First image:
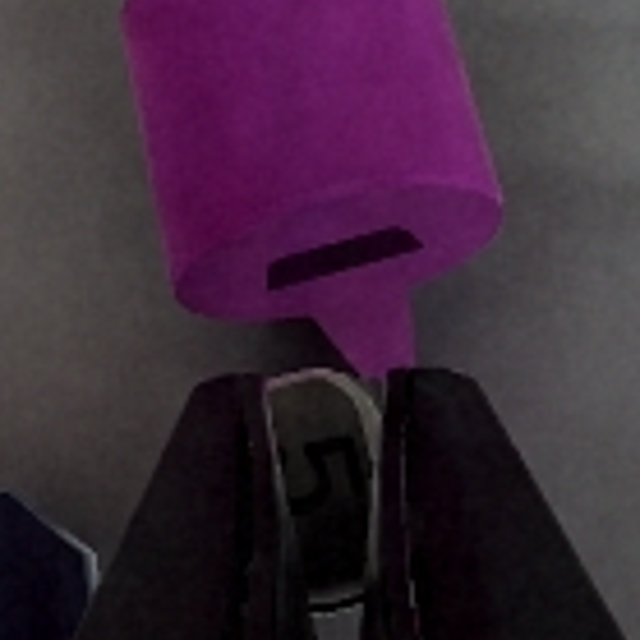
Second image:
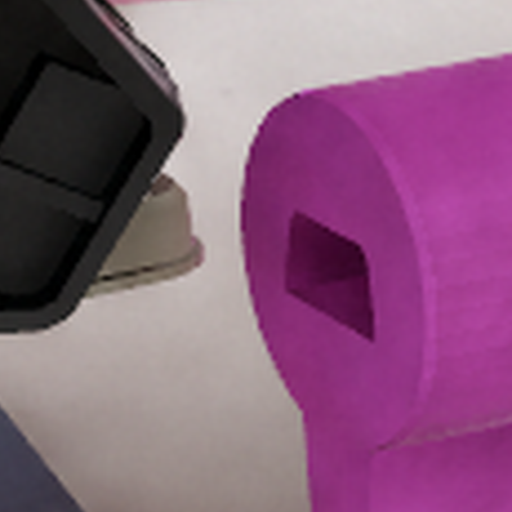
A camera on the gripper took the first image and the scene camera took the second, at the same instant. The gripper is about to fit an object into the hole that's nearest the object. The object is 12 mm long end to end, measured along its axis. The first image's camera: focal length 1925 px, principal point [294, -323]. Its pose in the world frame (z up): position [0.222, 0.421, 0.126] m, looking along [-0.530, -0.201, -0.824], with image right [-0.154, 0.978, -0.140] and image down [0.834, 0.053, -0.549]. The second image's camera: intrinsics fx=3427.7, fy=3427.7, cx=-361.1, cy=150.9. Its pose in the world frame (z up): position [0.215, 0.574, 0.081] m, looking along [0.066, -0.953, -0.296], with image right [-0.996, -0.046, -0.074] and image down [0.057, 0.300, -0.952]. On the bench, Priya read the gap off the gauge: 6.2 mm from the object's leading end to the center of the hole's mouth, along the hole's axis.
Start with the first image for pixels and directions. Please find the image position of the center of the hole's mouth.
[340, 256]

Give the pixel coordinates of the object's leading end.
[291, 368]

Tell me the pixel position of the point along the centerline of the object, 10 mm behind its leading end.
[336, 570]

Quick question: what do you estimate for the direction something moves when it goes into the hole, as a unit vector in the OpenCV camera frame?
[-0.22, -0.79, 0.57]

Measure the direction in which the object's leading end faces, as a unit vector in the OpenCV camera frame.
[-0.22, -0.81, 0.54]

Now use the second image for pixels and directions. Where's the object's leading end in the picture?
[186, 205]

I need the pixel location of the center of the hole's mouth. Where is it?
[328, 272]

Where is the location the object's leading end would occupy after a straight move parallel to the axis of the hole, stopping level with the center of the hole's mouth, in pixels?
[291, 185]

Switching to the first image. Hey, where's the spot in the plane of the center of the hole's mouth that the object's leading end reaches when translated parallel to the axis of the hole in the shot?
[266, 254]

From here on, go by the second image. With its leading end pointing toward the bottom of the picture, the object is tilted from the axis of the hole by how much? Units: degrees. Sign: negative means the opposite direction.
-1

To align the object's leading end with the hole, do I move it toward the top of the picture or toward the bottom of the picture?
Down

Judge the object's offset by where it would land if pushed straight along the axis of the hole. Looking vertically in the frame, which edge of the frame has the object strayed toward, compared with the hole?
The top edge

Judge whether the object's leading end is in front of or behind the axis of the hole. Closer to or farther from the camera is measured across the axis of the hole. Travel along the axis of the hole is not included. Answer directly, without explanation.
Behind
